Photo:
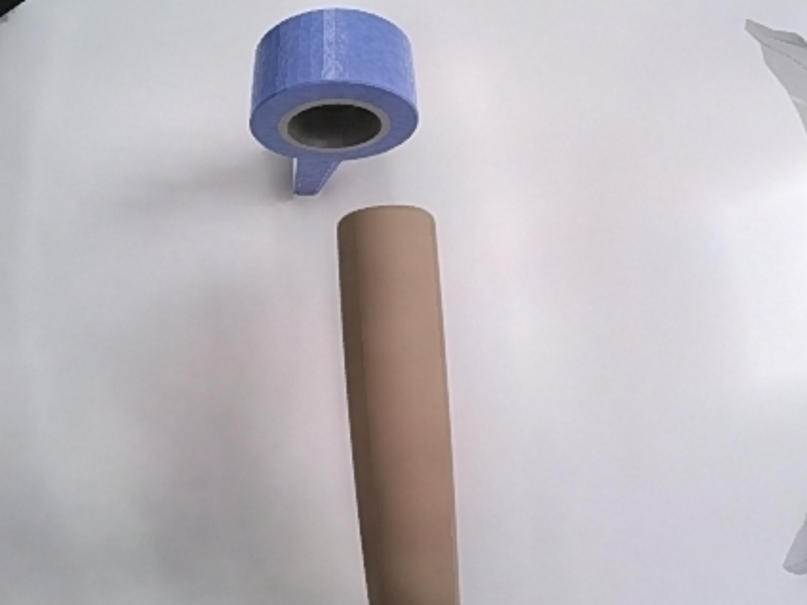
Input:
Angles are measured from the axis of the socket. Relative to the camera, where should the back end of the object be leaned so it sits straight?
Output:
Toward the camera
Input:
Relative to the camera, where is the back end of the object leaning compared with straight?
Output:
Away from the camera
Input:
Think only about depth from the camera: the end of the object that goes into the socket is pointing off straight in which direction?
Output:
Toward the camera
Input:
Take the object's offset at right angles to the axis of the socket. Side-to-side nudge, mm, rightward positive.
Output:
-12.8 mm
